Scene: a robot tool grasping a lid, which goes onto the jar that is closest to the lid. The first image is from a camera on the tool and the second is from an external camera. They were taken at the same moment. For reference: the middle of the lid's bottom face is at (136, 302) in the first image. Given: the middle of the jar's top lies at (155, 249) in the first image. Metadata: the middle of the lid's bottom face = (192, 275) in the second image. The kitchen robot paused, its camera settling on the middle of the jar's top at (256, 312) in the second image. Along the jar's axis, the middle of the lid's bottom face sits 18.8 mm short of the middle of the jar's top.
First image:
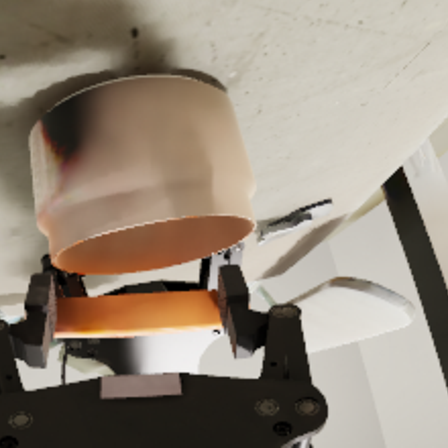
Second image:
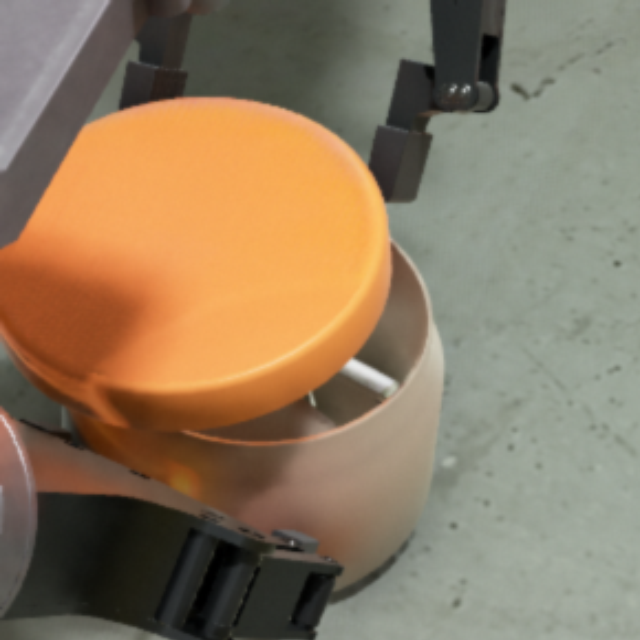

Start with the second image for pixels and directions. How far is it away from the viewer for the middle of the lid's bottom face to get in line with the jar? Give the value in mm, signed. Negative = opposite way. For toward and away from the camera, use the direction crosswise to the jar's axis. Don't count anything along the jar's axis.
6.5
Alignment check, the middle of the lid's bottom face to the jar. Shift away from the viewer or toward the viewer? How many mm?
Away, 6.5 mm
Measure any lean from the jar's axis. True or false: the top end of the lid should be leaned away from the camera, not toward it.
True
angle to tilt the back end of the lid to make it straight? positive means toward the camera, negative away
-2°
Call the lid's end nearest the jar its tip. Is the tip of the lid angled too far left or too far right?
Too far right
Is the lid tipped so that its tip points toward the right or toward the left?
Its tip points toward the right.
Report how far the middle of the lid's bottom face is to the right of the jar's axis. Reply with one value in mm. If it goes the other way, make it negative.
-14.7
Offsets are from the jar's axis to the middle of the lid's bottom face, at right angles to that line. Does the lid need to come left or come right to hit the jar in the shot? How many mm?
Right, 14.7 mm
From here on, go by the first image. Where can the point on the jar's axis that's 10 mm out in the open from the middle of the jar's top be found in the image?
(159, 272)
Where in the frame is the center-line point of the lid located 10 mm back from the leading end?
(138, 325)
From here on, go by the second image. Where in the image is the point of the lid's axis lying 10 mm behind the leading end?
(186, 245)
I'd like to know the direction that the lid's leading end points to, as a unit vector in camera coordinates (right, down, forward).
[0.01, 0.64, 0.77]
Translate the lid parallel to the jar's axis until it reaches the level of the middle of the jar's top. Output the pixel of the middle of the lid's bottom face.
(191, 331)
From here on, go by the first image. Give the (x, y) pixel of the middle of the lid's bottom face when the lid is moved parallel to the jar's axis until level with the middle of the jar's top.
(129, 260)
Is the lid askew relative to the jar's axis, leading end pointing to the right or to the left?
Right
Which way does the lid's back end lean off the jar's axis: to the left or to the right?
Left
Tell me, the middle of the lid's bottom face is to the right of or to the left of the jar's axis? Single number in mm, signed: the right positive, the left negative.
-11.1
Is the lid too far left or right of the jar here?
left
